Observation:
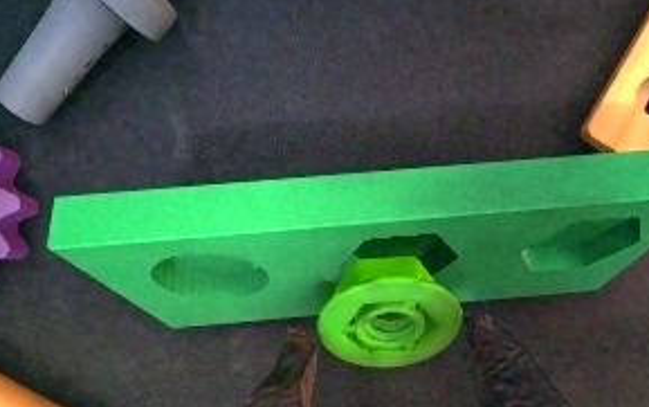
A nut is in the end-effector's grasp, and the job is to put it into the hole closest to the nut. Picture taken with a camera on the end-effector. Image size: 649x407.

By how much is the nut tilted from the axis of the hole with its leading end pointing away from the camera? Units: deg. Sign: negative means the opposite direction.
20
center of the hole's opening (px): (398, 262)
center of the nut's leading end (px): (386, 291)
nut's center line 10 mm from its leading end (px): (389, 322)
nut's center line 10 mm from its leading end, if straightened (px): (390, 328)
